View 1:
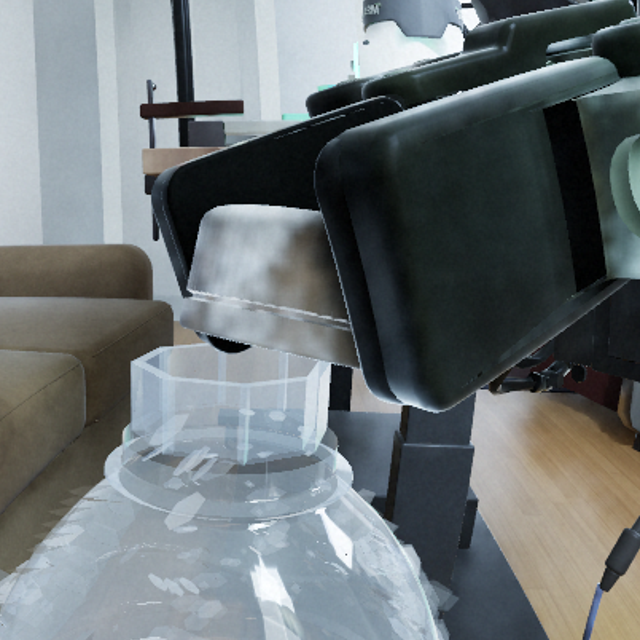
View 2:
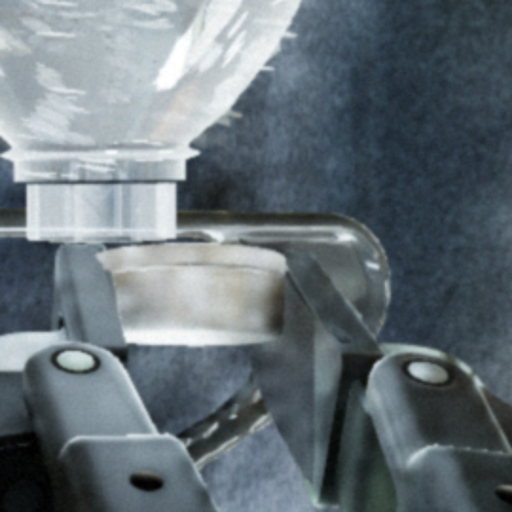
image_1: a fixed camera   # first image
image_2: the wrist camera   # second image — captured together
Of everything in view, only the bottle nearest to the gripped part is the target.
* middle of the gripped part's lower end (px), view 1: x=317, y=353
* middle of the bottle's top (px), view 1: x=232, y=361
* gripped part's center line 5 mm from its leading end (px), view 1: x=327, y=304
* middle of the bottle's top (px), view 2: x=99, y=237
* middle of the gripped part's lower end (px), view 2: x=186, y=258
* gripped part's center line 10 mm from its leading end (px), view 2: x=186, y=325
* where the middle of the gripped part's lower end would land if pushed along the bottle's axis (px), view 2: x=186, y=237
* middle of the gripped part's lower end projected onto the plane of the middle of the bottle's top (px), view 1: x=316, y=384
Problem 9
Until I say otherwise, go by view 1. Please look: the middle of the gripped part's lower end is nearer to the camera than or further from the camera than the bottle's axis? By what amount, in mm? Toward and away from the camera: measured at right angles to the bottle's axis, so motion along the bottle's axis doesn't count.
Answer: 9.2 mm nearer
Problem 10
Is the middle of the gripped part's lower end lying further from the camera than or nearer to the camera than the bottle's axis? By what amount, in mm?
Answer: 9.2 mm nearer
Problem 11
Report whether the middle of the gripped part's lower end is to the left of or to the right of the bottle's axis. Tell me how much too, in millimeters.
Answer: 9.1 mm right
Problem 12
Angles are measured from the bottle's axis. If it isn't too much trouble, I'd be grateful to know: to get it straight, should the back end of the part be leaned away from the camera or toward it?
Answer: Toward
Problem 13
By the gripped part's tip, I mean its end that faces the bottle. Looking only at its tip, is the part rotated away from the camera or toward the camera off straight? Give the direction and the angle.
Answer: Toward the camera, 8.9°
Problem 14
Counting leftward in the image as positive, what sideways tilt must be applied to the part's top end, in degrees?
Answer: 9.7°
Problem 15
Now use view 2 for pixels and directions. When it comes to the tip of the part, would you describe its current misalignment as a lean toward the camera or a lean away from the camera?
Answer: Away
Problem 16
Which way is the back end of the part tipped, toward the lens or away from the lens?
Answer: Toward the lens
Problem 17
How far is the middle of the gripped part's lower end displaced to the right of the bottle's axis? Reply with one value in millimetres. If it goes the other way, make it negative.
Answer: 13.0
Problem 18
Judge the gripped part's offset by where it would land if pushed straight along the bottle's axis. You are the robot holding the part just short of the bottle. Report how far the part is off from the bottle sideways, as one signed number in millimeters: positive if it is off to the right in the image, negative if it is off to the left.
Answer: +13.0 mm
